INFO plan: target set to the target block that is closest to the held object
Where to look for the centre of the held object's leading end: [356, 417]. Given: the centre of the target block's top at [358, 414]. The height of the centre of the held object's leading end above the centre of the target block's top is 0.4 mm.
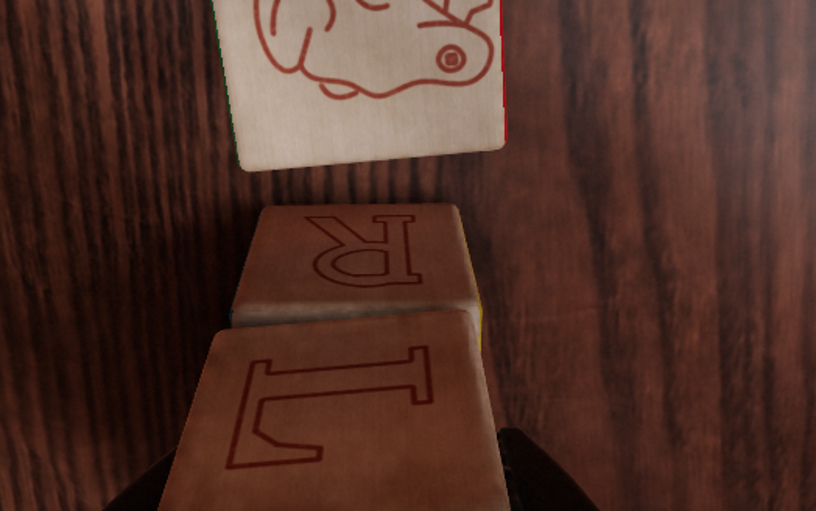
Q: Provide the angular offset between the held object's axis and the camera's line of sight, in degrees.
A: 41°

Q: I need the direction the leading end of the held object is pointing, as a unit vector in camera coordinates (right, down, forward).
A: [-0.03, -0.36, 0.93]

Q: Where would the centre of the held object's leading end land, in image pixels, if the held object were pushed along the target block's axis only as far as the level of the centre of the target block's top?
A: [356, 415]

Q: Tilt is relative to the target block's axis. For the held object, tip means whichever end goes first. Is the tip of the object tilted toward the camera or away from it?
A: toward

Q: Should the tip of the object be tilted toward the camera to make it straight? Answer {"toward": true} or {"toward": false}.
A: {"toward": false}

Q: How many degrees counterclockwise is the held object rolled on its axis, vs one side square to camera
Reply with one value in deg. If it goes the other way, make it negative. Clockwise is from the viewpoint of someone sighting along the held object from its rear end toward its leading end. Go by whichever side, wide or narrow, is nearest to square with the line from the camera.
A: 8

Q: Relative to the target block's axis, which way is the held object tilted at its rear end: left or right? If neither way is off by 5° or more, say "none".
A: none

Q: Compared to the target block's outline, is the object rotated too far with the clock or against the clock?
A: against

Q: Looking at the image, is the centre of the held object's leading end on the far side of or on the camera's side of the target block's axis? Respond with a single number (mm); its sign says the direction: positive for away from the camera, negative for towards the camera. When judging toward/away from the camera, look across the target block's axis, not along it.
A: 0.1

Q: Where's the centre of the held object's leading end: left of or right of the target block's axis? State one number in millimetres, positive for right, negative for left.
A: -0.2
